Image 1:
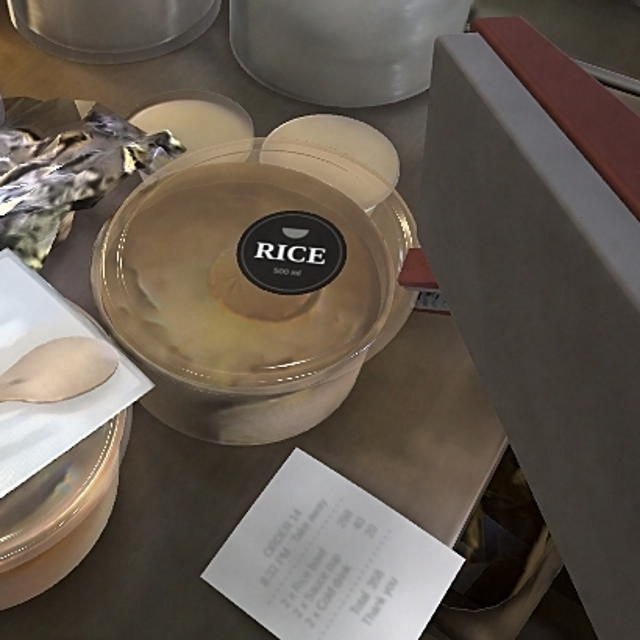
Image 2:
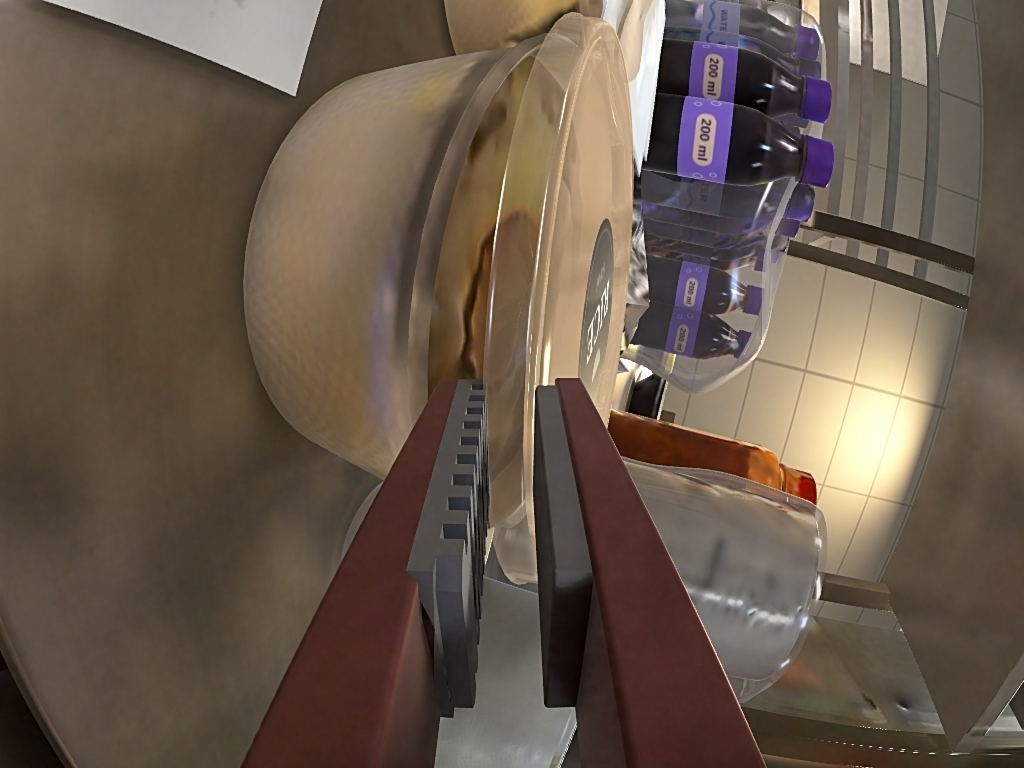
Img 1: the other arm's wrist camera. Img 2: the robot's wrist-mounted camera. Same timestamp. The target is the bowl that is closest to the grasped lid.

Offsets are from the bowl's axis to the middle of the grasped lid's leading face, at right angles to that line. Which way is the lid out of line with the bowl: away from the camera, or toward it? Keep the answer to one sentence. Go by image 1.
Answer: It is out of line toward the camera.
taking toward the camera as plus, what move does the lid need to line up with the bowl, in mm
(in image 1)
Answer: -3 mm
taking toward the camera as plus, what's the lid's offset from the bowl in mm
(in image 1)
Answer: +3 mm
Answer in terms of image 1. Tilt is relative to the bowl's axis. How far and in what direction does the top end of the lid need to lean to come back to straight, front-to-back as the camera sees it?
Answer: 2° away from the camera
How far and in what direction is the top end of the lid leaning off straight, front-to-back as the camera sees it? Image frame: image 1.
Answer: 2° toward the camera
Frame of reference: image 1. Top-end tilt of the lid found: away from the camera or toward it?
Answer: The top end is tilted 2° toward the camera.
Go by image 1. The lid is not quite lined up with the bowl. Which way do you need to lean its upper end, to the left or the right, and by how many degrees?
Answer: To the right, 6°
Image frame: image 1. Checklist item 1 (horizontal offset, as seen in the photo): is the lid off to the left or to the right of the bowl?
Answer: Right
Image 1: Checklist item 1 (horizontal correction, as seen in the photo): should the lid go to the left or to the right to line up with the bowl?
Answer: Left
